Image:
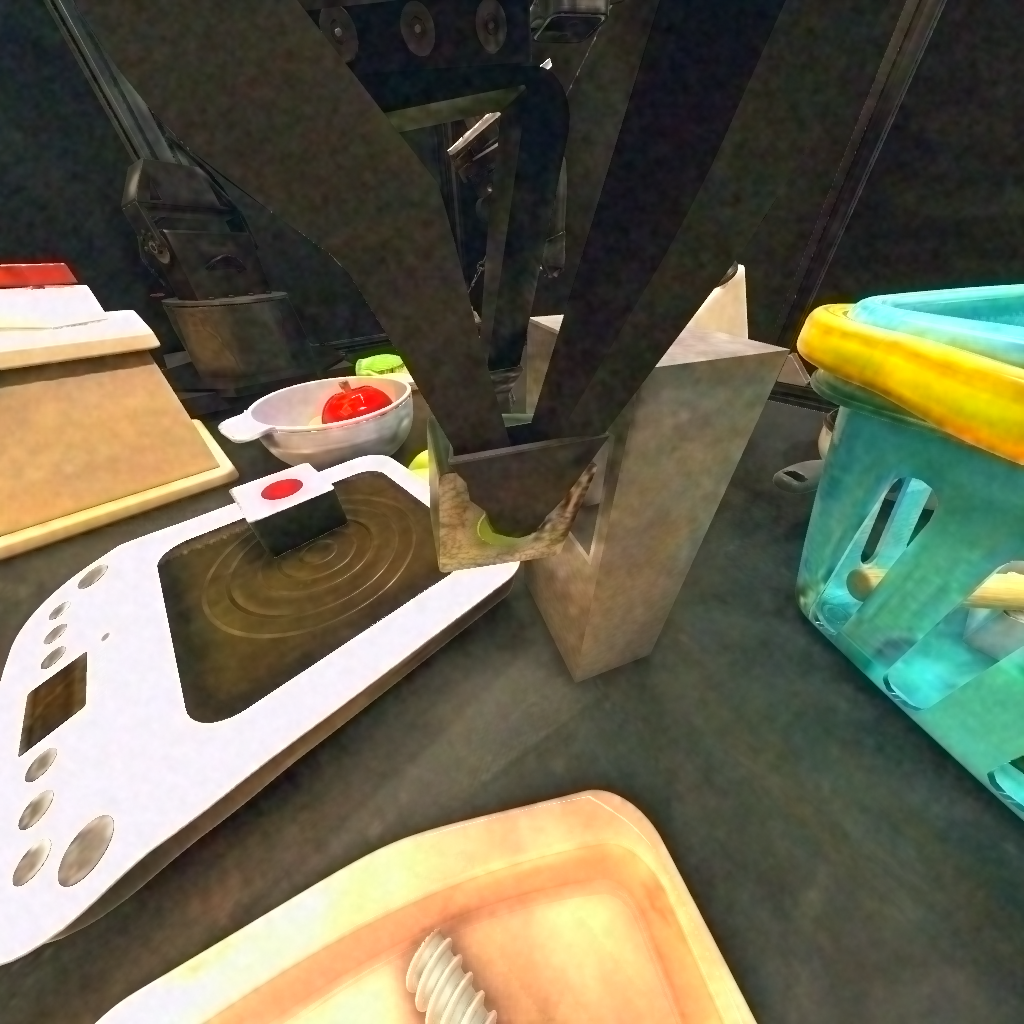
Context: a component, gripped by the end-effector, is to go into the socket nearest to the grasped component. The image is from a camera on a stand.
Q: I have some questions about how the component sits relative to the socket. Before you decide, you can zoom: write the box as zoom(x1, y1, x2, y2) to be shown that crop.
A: zoom(400, 410, 640, 650)
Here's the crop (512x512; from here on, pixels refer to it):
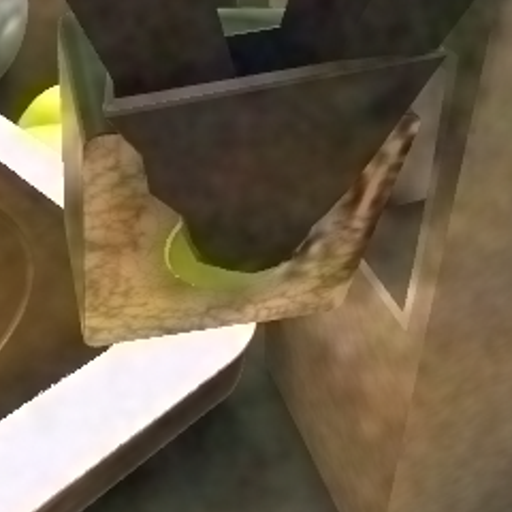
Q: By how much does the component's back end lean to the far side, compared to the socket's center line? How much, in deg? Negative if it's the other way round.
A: -2
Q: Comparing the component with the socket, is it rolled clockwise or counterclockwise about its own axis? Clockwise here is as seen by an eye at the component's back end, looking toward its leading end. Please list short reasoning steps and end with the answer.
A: Across its leading end, its midline runs from (319, 117) to (376, 225)
Matched to the socket, that would run from (316, 129) to (380, 213)
So it's rolled about 11° clockwise
Final answer: clockwise
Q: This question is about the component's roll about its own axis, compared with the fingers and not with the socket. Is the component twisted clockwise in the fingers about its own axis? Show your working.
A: Across its leading end, its midline runs from (319, 117) to (376, 225)
Square in the fingers, that would run from (317, 126) to (380, 216)
So it's rolled about 9° clockwise
Final answer: yes
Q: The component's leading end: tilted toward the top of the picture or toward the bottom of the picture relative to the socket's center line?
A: down
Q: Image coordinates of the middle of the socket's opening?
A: (380, 161)
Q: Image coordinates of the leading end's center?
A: (346, 167)
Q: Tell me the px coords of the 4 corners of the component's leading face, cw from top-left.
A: (353, 5), (425, 113), (340, 309), (293, 204)
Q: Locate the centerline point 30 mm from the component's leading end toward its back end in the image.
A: (130, 187)
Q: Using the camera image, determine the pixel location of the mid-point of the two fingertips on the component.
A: (216, 186)
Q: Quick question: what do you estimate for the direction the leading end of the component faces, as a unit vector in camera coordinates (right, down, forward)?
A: [0.95, -0.10, 0.29]
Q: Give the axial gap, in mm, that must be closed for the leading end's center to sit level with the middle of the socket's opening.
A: 5.2 mm
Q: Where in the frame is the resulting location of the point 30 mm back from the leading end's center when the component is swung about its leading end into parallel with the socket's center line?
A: (133, 215)
